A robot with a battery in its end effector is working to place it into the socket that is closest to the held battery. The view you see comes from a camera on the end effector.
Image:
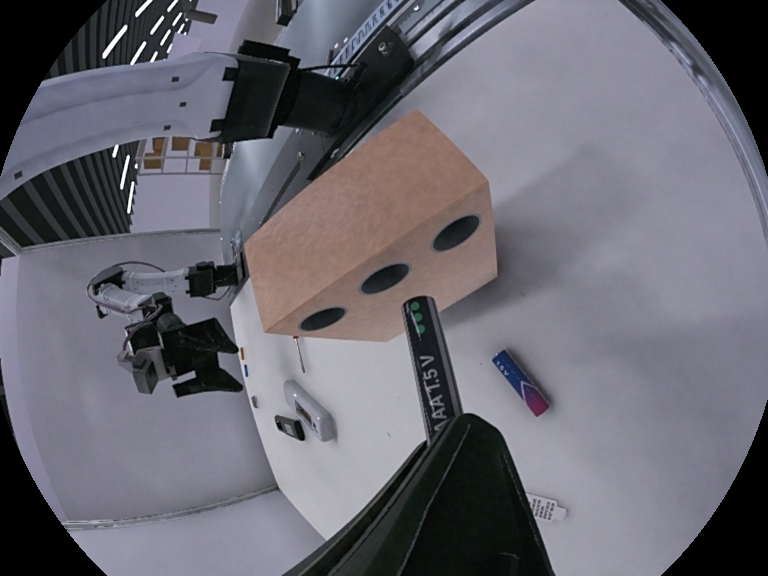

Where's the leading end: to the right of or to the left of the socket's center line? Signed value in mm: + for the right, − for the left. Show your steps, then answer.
Leading end at (418, 303), socket at (385, 279)
Gap along the axis ≈ 11.5 mm
Pushed straight in, it lands at (400, 271)
Its miss has a component of 17.3 px to the right
Scale that way ≈ 3.26 px/mm
Offset = 17.3 / 3.26 = 5.3 mm
Answer: 5.3

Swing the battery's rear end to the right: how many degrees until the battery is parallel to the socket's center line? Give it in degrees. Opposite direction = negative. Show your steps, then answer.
Leading end at (418, 303)
30 mm back along its center line: (441, 405)
If it were straight, that would be at (466, 396)
The difference has a component of 26.1 px to the left
At about 3.83 px/mm, that's 26.1 / 3.83 = 6.8 mm
Its rear end leans asin(6.8 / 30) = 13° that way, so its leading end points to the right
Answer: 13

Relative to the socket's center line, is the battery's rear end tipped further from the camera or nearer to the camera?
Nearer

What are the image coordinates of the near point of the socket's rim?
(379, 269)

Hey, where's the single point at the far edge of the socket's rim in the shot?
(390, 287)

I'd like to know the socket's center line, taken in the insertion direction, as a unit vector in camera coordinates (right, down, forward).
[-0.41, -0.83, 0.37]

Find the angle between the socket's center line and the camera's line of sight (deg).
67 deg

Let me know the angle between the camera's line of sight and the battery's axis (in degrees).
61 deg

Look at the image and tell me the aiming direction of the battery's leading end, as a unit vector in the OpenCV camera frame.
[-0.14, -0.82, 0.55]

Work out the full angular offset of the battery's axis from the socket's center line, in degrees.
19 deg
